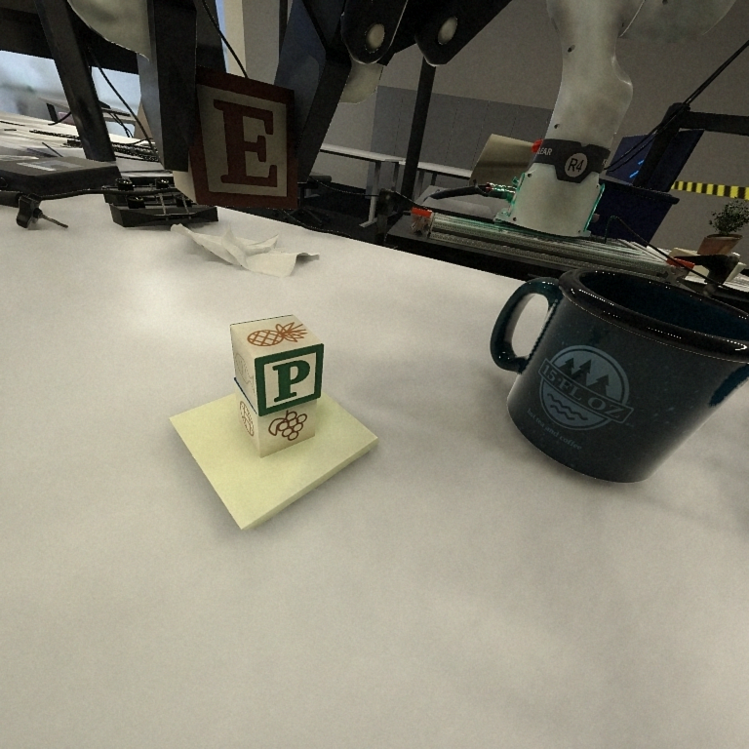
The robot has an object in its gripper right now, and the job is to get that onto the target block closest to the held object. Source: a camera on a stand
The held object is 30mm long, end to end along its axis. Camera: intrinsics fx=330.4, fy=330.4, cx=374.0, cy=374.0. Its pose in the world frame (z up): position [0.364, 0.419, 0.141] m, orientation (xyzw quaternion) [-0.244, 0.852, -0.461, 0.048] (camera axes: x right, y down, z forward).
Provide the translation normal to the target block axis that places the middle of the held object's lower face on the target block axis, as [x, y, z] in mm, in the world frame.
[-8.1, -8.3, 0.0]
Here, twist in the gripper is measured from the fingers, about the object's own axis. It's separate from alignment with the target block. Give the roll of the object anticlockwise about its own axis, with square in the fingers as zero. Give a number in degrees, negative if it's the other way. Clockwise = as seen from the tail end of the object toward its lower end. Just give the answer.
-0.8
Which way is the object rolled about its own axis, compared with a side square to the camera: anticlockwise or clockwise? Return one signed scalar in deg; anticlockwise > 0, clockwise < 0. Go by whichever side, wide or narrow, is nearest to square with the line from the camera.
16.7
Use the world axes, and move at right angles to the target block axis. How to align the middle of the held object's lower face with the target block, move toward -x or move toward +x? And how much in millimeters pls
-x, 8.1 mm
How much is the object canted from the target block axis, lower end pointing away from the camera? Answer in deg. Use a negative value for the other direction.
-1.4
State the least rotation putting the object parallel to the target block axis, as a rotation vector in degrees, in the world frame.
[-1, -1, 0]
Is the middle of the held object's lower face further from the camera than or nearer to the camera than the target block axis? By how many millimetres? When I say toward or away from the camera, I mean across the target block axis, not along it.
Nearer, 0.2 mm
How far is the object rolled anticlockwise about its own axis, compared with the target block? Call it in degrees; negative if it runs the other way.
-0.2
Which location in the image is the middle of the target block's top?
[276, 333]
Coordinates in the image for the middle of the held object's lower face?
[235, 198]
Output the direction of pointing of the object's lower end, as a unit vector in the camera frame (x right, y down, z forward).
[-0.14, 0.82, 0.55]
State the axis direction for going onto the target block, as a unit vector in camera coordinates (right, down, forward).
[-0.14, 0.81, 0.57]
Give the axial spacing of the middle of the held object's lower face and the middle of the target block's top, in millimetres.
50.1 mm
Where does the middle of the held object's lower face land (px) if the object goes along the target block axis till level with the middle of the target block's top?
[247, 334]
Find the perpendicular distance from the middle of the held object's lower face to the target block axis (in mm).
11.6 mm
